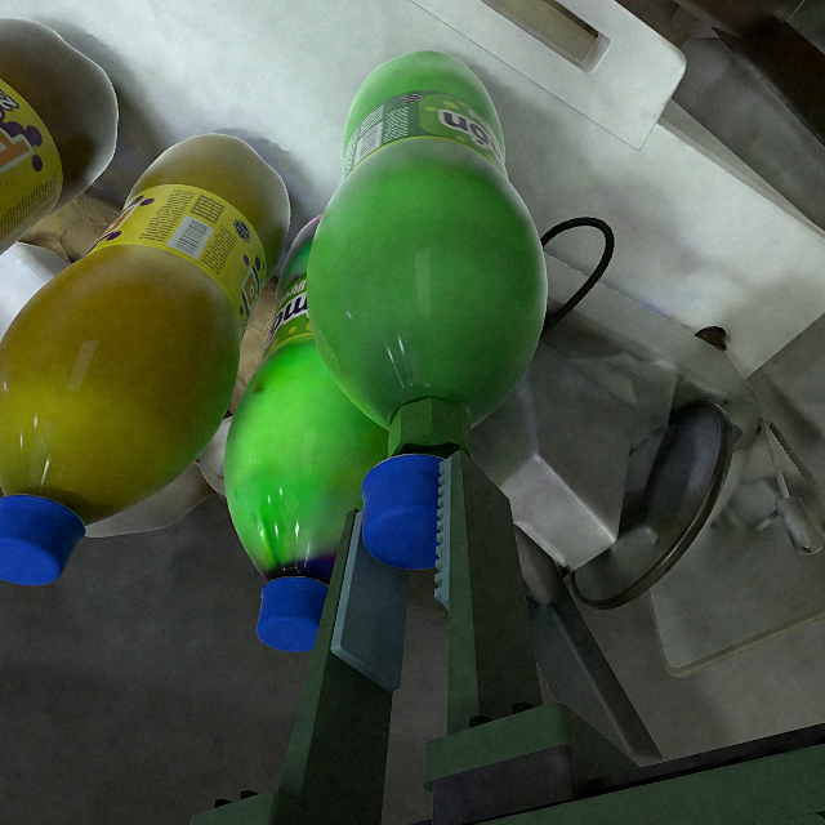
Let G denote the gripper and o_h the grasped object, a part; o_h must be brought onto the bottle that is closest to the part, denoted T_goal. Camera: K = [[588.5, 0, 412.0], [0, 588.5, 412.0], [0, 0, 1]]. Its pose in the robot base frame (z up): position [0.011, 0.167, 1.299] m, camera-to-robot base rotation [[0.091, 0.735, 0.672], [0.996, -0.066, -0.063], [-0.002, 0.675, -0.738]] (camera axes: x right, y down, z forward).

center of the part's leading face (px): (415, 490)
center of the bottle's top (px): (430, 463)
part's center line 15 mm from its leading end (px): (416, 532)
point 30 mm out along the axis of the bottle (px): (433, 550)
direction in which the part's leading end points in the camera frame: [-0.02, -0.68, 0.73]
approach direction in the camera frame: [0.00, -0.68, 0.74]
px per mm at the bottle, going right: 3.4
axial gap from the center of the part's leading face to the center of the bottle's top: 4.6 mm
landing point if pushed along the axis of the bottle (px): (415, 478)

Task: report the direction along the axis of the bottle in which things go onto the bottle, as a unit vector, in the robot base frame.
[0.00, 0.00, -1.00]

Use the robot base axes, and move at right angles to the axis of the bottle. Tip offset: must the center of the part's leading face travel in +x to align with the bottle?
no

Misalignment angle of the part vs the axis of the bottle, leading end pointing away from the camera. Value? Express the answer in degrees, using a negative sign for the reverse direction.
-0.4

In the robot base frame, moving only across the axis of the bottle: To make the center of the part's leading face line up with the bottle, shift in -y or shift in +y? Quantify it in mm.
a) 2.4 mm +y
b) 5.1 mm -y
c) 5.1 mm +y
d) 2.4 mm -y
c

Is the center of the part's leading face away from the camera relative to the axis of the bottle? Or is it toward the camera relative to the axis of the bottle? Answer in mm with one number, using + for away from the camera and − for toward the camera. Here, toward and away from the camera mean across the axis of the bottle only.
+6.4

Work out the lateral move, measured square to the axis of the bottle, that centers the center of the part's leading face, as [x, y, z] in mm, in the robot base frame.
[-6.1, 5.1, 0.0]
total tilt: 1.1°
